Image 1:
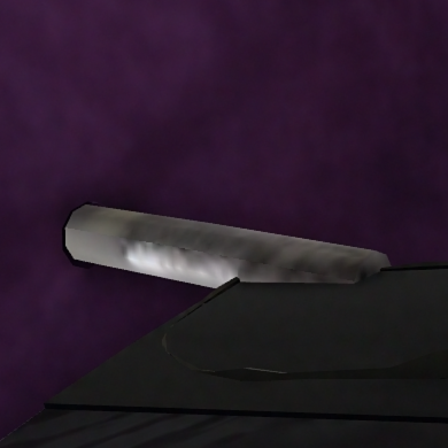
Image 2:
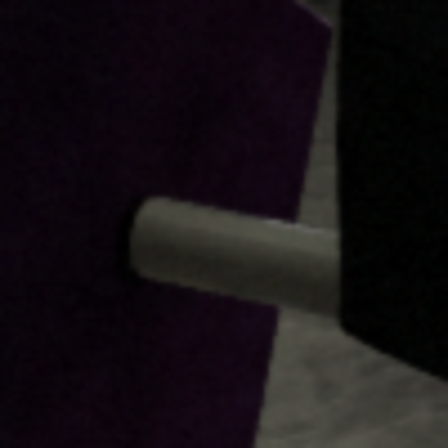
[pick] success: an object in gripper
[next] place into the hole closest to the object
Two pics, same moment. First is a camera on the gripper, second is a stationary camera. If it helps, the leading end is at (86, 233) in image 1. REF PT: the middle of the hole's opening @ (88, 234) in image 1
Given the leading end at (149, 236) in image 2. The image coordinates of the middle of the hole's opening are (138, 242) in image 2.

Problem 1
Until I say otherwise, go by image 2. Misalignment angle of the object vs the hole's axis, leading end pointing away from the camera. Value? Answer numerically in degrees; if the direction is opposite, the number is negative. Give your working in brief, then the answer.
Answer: If it were straight, the object would be seen about 64° from end-on
It's seen about 62° from end-on
Its back end leans 64 - 62 = 2° toward the camera, so its leading end points away from the camera
=> 2
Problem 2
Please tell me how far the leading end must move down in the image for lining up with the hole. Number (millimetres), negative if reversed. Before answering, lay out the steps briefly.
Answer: Leading end at (149, 236), hole at (138, 242)
Gap along the axis ≈ 0.4 mm
Pushed straight in, it lands at (143, 236)
Its miss has a component of 7.3 px up in the image
Scale that way ≈ 16.86 px/mm
Offset = 7.3 / 16.86 = 0.4 mm
=> 0.4
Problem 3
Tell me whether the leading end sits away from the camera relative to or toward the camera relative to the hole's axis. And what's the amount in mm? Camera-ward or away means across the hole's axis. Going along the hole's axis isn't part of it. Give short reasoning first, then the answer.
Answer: Image 2: leading end at (149, 236), hole at (138, 242)
Image 1: leading end at (86, 233), hole at (88, 234)
Let g be the gap along the axis, d the offset away from image 2's camera, and s the offset downward in image 2
s ≈ -0.4 mm
In image 2 it looks 0.6 mm out along the axis: 0.9 g + 0.44 d = 0.6
In image 1 it looks -0.3 mm out along the axis: 0.63 g - 0.51 d + 0.59 s = -0.3
Solving: g = 0.4 mm, d = 0.6 mm
=> away, 0.6 mm
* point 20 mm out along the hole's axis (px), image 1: (260, 270)
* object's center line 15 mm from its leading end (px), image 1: (217, 258)
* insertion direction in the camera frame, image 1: [-0.66, -0.07, 0.75]
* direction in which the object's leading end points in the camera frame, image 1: [-0.70, -0.07, 0.71]
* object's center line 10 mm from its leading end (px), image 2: (298, 265)
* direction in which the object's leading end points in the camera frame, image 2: [-0.87, -0.25, 0.43]
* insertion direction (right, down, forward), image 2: [-0.89, -0.20, 0.41]
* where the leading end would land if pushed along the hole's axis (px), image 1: (83, 232)
